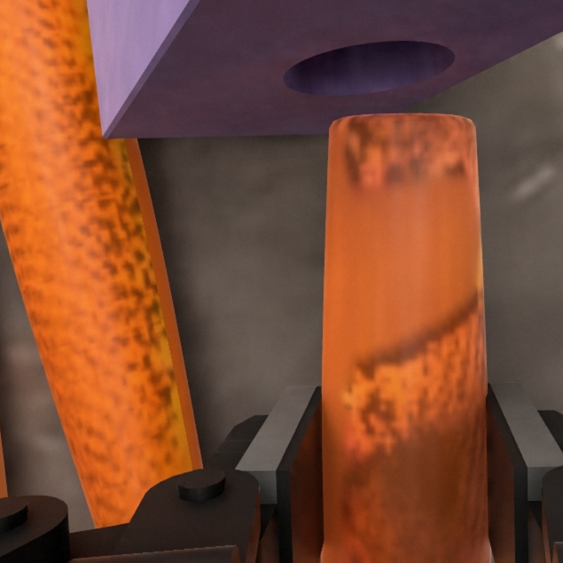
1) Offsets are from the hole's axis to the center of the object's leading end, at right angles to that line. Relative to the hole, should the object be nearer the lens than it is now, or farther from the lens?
Farther

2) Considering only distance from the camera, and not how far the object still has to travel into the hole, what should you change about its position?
Move it farther from the camera

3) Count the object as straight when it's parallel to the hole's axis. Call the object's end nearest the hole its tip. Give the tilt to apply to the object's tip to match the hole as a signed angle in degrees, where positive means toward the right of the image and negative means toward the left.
-8°

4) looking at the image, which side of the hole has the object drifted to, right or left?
right

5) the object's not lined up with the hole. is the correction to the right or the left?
to the left

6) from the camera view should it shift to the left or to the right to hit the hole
to the left

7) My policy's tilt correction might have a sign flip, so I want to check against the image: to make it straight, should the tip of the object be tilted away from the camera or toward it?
The tip should be tilted away from the camera.

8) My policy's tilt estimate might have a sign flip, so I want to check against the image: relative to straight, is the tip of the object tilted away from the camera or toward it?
The tip is tilted toward the camera.

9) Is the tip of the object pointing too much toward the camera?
Yes
